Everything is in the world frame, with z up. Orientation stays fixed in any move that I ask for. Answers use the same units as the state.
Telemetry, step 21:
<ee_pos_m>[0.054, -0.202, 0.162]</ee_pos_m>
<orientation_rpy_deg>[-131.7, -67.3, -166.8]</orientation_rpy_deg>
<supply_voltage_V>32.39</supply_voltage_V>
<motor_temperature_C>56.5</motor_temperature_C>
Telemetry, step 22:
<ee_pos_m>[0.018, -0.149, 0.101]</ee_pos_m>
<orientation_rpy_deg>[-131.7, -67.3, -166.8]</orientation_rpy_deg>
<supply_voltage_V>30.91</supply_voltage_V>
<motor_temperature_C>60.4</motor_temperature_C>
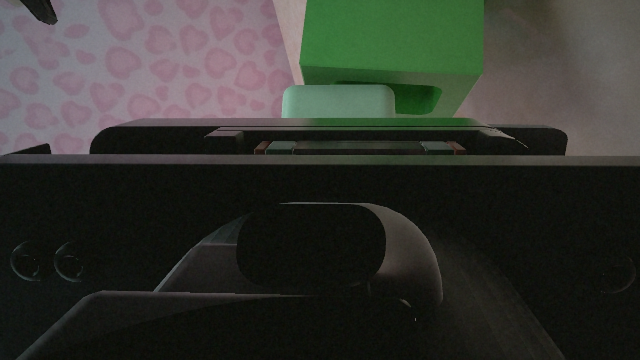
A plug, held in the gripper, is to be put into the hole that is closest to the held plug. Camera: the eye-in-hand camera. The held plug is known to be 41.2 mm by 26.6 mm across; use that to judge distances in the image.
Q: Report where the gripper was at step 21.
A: [0.054, -0.202, 0.162]
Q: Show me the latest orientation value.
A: [-131.7, -67.3, -166.8]
